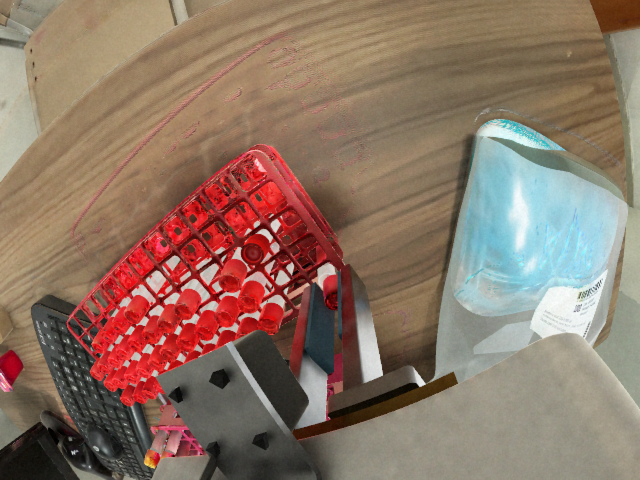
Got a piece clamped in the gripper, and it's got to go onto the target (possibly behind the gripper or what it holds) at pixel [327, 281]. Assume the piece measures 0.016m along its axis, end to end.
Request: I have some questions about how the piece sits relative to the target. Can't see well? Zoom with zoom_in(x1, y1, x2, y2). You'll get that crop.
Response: zoom_in(280, 250, 380, 350)
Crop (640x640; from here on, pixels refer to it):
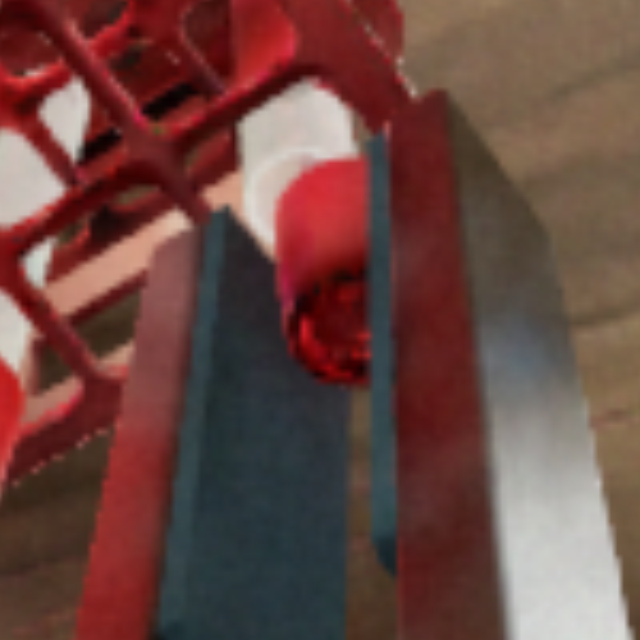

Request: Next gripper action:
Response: Tilt the piece's tail end 11° to the near side, pivoting on its leading end. Shift the piece 4.2 mm left and 1.1 mm to the near side. Then guide it straight on.

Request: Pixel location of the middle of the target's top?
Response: [303, 201]

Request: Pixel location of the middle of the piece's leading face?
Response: [352, 215]

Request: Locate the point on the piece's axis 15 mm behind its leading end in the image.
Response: [364, 324]

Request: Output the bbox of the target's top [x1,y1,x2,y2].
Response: [243, 146, 363, 254]

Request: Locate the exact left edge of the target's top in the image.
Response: [243, 210]

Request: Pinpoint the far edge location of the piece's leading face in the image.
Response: [360, 273]

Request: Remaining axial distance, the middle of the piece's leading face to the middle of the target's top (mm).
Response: 2.3 mm

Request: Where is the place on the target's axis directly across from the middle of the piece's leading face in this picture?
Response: [305, 212]

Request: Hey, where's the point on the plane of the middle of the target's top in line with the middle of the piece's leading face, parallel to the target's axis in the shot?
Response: [349, 204]
